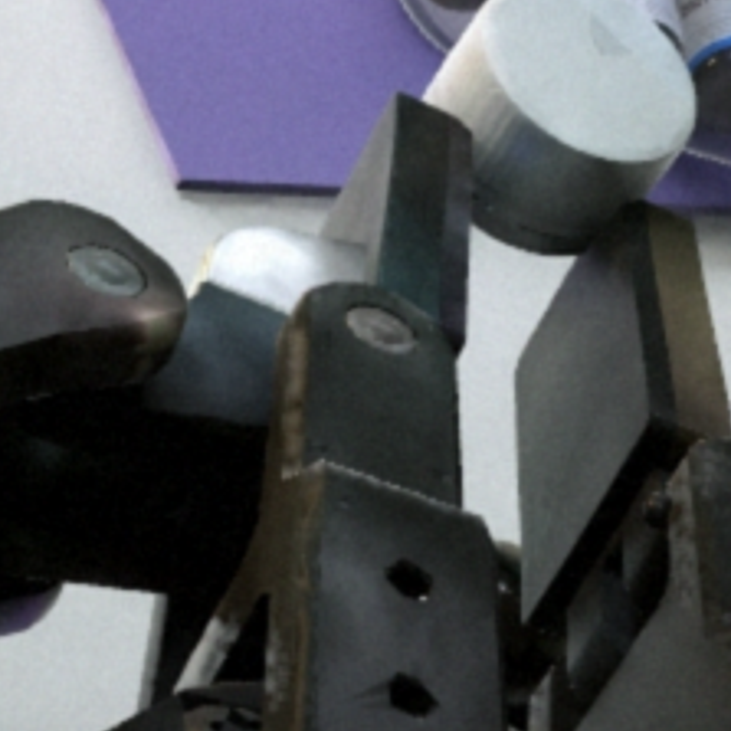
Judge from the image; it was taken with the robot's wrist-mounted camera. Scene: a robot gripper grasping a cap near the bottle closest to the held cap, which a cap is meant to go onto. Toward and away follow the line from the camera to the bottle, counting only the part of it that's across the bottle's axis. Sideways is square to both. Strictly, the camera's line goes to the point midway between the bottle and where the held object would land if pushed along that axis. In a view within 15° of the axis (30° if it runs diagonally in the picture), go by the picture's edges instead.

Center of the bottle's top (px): (515, 605)
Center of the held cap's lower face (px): (523, 160)
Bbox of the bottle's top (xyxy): [443, 539, 584, 676]
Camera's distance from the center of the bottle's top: 20.6 cm
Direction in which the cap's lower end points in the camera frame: [-0.42, 0.56, 0.72]
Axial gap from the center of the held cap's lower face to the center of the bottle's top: 38.8 mm
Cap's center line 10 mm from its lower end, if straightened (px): (578, 82)
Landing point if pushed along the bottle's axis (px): (337, 421)
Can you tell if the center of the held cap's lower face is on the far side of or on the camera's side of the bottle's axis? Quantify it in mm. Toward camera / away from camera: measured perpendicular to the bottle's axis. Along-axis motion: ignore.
5.0 mm to the far side
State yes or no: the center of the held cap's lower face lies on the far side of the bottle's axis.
Yes
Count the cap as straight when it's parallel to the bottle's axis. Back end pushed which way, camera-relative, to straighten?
Away from the camera.
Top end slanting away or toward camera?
toward
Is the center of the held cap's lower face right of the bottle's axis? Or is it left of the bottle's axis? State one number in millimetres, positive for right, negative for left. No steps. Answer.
-25.5
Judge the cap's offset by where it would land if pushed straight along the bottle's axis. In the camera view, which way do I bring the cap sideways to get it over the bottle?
To the right
